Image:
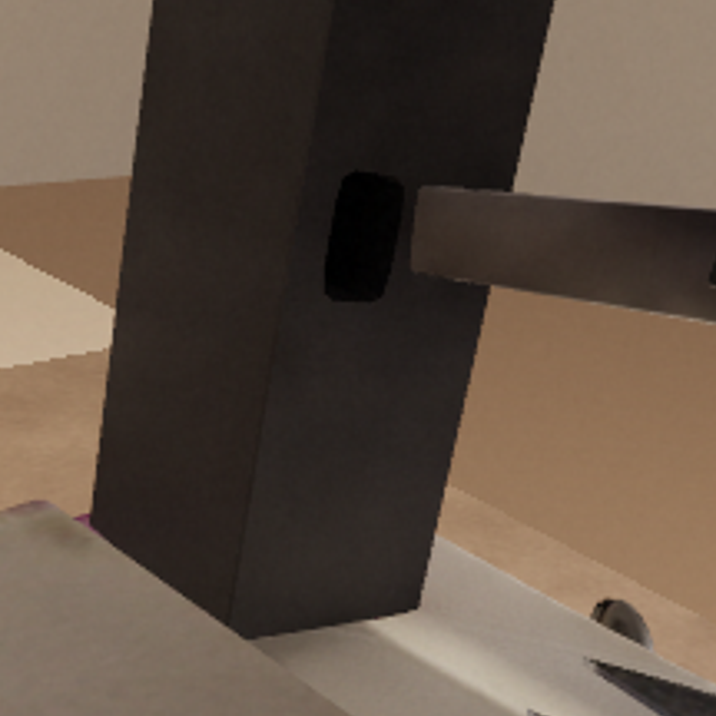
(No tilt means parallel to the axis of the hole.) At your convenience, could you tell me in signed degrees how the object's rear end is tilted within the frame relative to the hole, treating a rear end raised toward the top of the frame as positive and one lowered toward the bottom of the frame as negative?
+10°

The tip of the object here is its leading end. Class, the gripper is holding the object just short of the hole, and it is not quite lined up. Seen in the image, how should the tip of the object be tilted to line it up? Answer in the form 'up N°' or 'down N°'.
up 10°

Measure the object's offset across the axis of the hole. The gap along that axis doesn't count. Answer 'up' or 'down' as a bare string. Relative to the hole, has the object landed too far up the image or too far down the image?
up

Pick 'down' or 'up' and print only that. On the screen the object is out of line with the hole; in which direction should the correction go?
down

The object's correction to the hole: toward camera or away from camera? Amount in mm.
Away from camera, 1.0 mm.

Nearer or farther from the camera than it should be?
nearer

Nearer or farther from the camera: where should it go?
farther

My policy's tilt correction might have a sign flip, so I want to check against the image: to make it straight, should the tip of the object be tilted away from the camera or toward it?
The tip should be tilted away from the camera.
